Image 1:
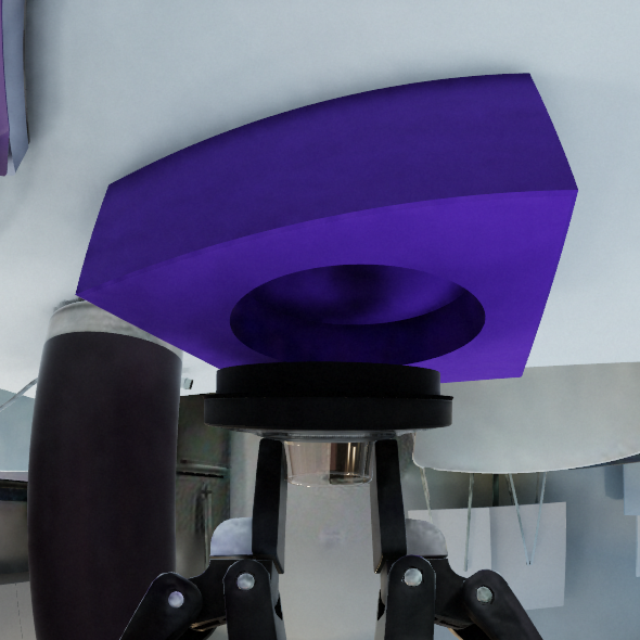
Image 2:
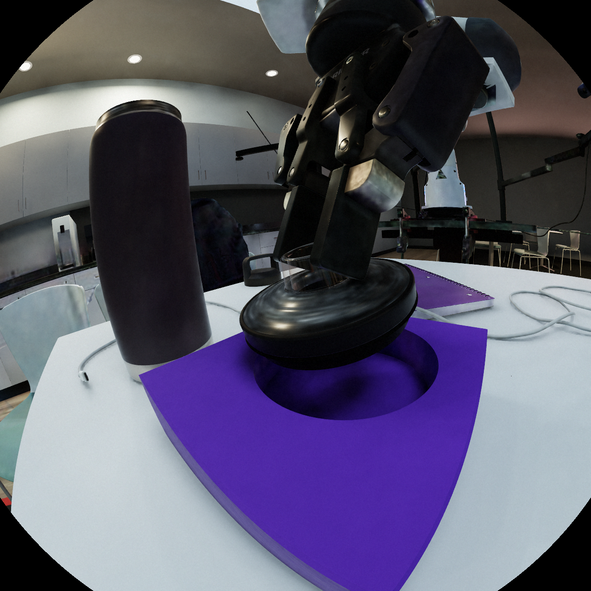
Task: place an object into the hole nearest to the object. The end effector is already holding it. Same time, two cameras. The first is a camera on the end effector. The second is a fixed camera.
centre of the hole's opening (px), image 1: x=357, y=330
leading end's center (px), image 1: x=328, y=373
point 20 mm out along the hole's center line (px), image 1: x=358, y=390
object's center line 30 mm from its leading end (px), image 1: x=328, y=469
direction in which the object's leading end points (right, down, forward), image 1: [0.01, -1.00, -0.02]
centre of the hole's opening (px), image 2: x=345, y=355
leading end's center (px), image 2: x=332, y=319
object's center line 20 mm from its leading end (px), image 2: x=321, y=278
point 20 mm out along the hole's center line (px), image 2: x=344, y=313
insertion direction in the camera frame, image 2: [0.10, 0.96, 0.26]
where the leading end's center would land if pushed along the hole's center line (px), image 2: x=333, y=347
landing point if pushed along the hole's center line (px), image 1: x=328, y=330
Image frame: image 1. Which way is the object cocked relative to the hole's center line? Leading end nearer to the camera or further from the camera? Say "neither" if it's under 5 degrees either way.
nearer
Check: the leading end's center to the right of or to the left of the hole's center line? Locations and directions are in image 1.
left
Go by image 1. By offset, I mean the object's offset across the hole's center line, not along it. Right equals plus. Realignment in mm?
9.4 mm
